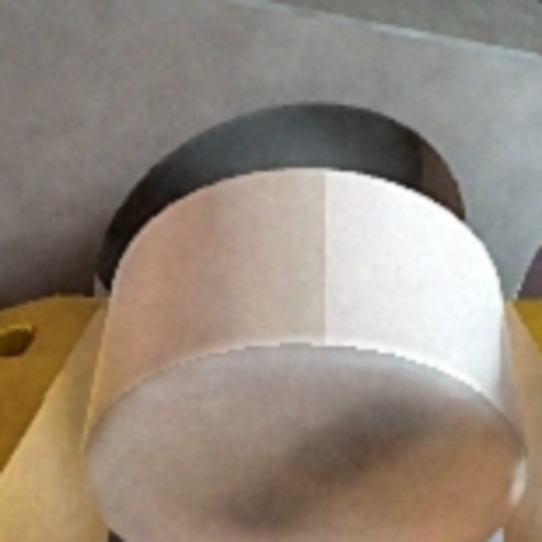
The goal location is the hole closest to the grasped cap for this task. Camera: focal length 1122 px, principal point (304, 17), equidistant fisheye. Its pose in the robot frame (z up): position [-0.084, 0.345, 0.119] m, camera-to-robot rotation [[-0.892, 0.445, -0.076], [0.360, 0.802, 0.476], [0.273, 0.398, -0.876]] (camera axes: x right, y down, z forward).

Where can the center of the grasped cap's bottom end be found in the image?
(306, 315)

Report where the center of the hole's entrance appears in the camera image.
(287, 273)

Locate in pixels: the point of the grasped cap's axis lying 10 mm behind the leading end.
(305, 401)

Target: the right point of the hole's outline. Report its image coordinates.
(461, 194)

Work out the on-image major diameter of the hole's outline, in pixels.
383

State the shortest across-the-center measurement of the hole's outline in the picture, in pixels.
294

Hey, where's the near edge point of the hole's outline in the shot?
(220, 122)

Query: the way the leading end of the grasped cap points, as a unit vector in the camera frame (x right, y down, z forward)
[0.01, -0.51, 0.86]

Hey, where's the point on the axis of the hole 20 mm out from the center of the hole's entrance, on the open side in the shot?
(352, 415)

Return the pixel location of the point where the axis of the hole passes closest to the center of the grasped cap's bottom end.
(308, 319)

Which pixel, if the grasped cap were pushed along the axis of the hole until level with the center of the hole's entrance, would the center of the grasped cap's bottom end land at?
(285, 269)

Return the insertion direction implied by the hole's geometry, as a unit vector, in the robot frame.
[0.00, 0.00, -1.00]

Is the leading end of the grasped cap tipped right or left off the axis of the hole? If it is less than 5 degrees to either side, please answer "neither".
right

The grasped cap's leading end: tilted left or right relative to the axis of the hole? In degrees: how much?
18 degrees right

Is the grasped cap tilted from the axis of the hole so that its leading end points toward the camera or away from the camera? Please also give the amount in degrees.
1 degree toward

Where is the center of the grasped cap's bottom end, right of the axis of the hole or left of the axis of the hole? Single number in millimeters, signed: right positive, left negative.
0

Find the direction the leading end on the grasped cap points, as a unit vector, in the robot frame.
[-0.30, 0.00, -0.95]

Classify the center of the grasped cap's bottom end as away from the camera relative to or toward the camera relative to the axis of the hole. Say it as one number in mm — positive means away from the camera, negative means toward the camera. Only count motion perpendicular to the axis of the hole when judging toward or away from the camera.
-1

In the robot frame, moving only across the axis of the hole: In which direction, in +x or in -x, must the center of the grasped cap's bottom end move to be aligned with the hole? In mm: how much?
0 mm
